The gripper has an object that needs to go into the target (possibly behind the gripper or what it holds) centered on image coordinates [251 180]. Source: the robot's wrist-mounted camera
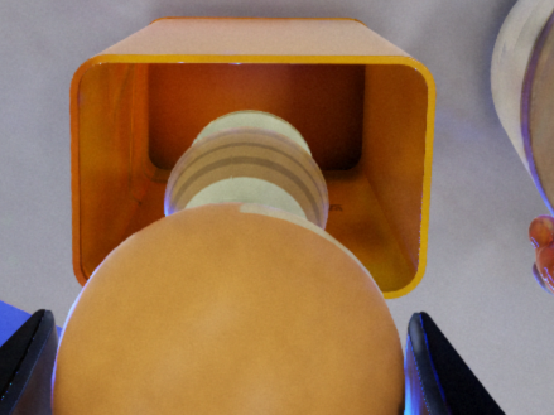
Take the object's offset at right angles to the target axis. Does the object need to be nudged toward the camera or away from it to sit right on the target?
Away from it
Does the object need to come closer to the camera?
No.
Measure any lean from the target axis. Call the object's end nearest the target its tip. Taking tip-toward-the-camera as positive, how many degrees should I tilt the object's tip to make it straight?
-3 degrees
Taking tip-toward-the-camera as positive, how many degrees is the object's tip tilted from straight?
3 degrees
